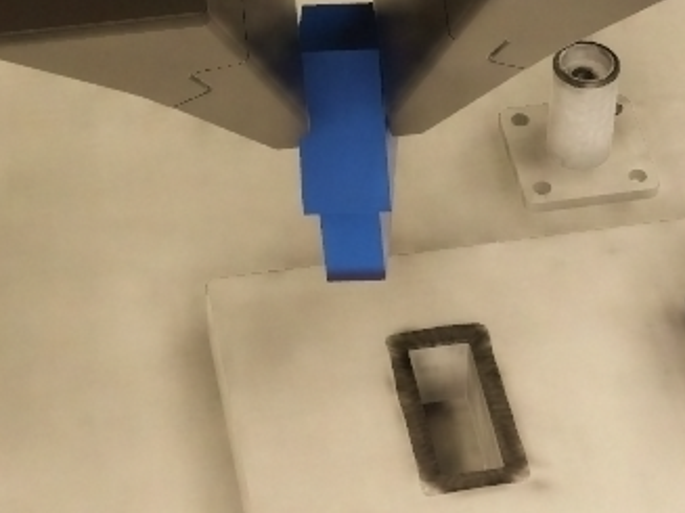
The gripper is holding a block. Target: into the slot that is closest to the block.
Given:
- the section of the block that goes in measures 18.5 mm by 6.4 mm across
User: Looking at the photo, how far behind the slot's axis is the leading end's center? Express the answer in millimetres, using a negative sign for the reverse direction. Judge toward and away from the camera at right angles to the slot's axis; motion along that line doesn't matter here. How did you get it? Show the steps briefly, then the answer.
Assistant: Leading end at (361, 232), slot at (455, 405)
Gap along the axis ≈ 17.0 mm
Pushed straight in, it lands at (360, 333)
Its miss has a component of 68.5 px away from the viewer
Scale that way ≈ 6.62 px/mm
Offset = 68.5 / 6.62 = 10.3 mm
Answer: 10.3
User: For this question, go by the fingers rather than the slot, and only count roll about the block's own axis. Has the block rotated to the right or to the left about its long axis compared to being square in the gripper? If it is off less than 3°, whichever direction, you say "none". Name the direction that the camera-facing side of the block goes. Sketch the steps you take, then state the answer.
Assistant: Across its leading end, its midline runs from (332, 233) to (390, 231)
Square in the fingers, that would run from (332, 235) to (390, 228)
So it's rolled about 8° to the left
Answer: Left
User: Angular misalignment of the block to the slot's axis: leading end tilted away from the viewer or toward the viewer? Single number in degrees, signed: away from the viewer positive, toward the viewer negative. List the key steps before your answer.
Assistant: If it were straight, the block would be seen about 44° from end-on
It's seen about 55° from end-on
Its tail end leans 55 - 44 = 11° away from the viewer, so its leading end points toward the viewer
Answer: -11
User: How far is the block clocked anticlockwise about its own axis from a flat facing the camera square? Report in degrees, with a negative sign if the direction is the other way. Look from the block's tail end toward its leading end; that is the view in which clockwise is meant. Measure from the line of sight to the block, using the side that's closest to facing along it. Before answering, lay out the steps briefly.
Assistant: Across its leading end, its midline runs from (332, 233) to (390, 231)
Square to the camera, that would run from (332, 235) to (390, 228)
So it's rolled about 7° clockwise
Answer: -7
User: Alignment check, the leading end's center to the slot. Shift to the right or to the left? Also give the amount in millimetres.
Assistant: 11.2 mm right
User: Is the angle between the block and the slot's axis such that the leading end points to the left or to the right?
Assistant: Right
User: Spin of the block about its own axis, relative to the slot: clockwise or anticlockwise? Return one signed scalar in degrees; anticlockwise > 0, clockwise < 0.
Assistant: -14
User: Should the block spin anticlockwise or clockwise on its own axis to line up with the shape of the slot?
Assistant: Anticlockwise
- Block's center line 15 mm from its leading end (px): (349, 118)
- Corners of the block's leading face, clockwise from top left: (338, 186), (394, 184), (386, 280), (327, 282)
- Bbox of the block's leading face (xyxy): [327, 184, 394, 282]
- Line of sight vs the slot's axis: 40°
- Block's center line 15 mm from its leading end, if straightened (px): (363, 135)
